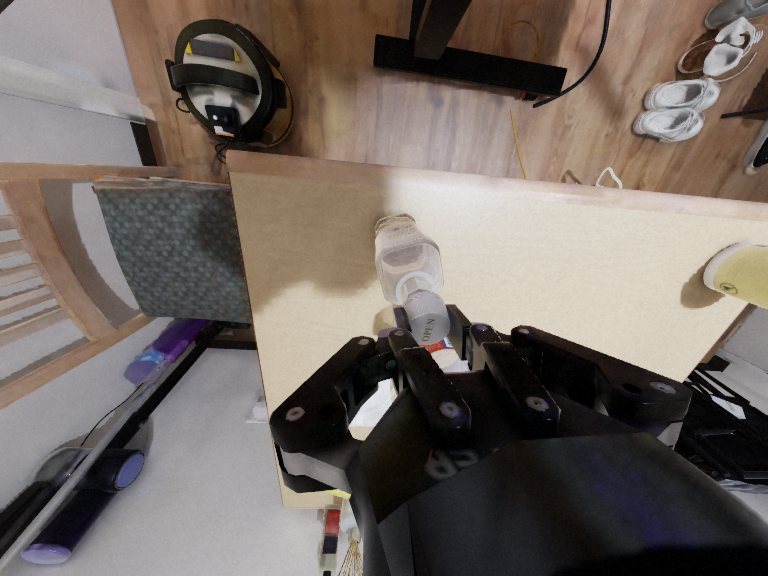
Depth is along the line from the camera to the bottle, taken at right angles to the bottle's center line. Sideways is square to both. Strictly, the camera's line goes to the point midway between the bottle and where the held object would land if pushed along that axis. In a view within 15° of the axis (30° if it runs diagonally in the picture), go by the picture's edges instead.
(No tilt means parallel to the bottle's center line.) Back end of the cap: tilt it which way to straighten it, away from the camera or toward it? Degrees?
Toward the camera, 10°
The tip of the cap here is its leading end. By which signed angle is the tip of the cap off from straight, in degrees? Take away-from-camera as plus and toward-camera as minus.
-10°
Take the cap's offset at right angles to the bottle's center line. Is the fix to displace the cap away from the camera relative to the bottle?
No
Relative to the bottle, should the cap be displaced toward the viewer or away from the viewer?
Toward the viewer
